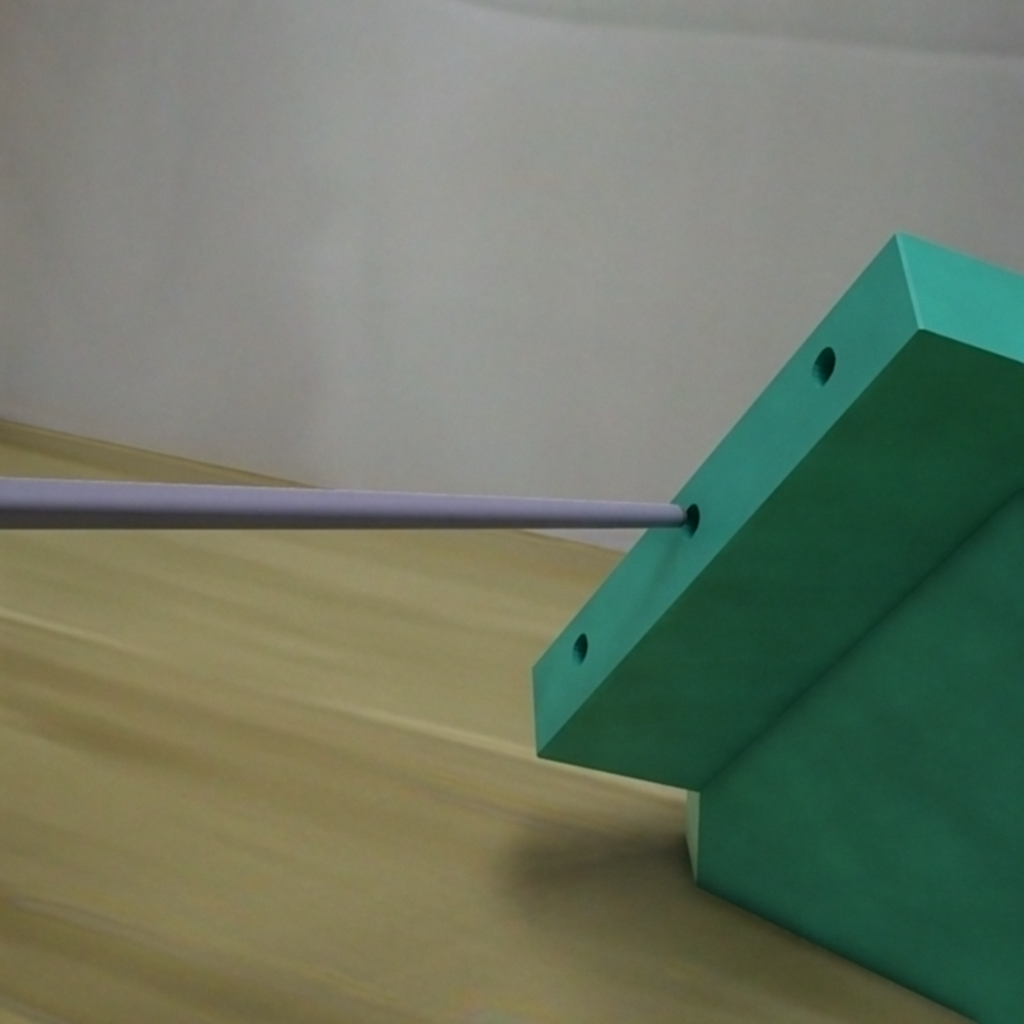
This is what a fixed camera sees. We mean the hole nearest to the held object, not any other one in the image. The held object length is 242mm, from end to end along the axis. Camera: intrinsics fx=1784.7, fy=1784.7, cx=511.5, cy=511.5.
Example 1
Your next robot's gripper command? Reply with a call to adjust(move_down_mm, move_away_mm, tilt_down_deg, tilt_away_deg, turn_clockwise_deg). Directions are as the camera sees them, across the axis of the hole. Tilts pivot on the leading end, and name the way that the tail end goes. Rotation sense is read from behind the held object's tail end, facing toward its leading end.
adjust(0.5, -0.2, -10, 19, 0)
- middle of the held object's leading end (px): (679, 516)
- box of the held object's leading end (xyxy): [671, 504, 688, 528]
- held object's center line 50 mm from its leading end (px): (448, 512)
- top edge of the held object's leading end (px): (681, 505)
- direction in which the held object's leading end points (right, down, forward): [0.78, 0.01, 0.63]
